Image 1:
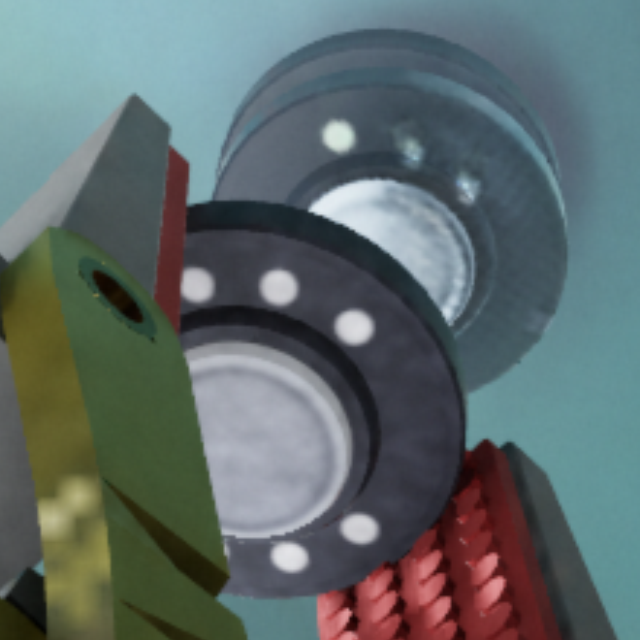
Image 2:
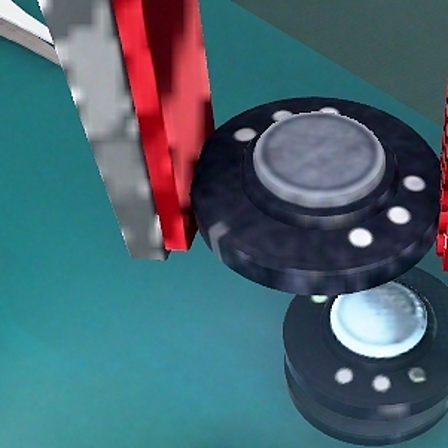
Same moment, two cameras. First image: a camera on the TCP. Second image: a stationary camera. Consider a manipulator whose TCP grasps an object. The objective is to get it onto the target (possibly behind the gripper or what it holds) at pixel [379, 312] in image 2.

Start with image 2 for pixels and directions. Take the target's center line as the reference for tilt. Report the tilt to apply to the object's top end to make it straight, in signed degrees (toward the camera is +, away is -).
-2°
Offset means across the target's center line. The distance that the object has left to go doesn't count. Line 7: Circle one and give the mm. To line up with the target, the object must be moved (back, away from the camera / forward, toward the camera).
Back, away from the camera, 3 mm
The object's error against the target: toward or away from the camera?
Toward
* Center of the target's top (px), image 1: (381, 271)
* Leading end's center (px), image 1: (254, 386)
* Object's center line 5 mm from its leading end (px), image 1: (247, 418)
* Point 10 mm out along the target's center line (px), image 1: (375, 319)
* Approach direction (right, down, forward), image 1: [0.22, -0.28, 0.93]
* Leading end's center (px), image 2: (322, 202)
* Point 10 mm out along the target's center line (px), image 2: (381, 276)
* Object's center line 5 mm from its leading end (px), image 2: (321, 177)
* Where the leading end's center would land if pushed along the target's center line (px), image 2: (328, 325)
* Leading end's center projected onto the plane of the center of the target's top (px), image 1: (286, 234)
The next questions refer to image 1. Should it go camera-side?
No.
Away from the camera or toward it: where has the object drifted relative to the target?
Toward it
